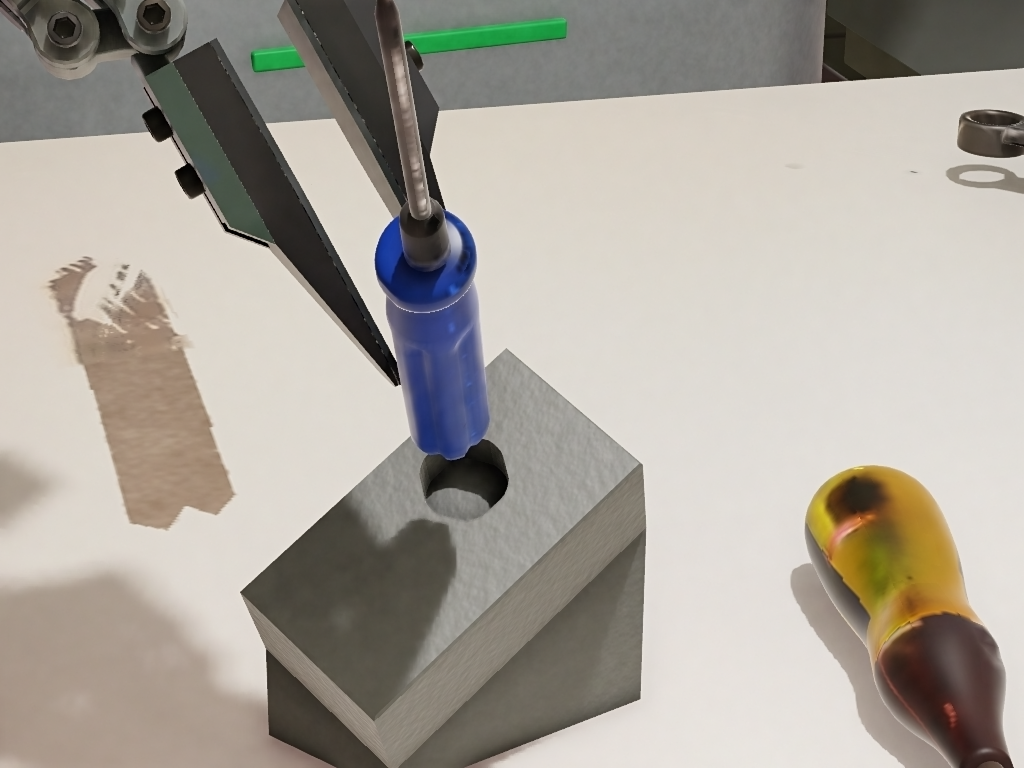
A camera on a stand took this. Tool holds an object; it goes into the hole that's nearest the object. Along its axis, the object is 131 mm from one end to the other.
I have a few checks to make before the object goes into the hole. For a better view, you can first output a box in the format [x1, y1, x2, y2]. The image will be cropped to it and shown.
[320, 230, 700, 610]
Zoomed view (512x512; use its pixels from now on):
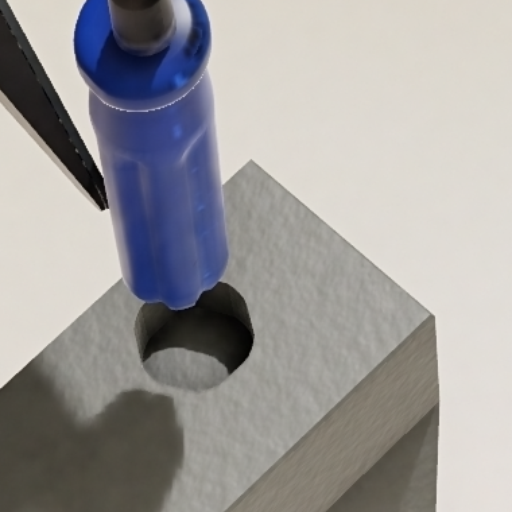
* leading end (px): [175, 271]
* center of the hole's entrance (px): [193, 332]
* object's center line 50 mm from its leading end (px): [148, 92]
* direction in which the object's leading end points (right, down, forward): [0.04, 0.41, 0.91]
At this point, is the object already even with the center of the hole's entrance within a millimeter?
no
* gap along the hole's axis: 19.6 mm
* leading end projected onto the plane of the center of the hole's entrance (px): [189, 337]
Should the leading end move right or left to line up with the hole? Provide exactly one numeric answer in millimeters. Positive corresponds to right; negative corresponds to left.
0.6
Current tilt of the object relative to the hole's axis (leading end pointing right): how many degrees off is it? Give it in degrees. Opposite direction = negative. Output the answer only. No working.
-1
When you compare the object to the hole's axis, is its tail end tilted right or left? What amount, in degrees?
right, 1°
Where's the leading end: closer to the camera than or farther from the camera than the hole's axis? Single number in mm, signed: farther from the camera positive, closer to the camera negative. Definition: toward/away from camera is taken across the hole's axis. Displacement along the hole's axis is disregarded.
-0.6
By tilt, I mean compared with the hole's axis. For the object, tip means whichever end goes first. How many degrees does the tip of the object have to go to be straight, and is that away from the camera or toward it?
3°, toward the camera
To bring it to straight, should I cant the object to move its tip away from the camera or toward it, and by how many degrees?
Tip toward the camera, 3°
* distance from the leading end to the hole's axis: 0.8 mm
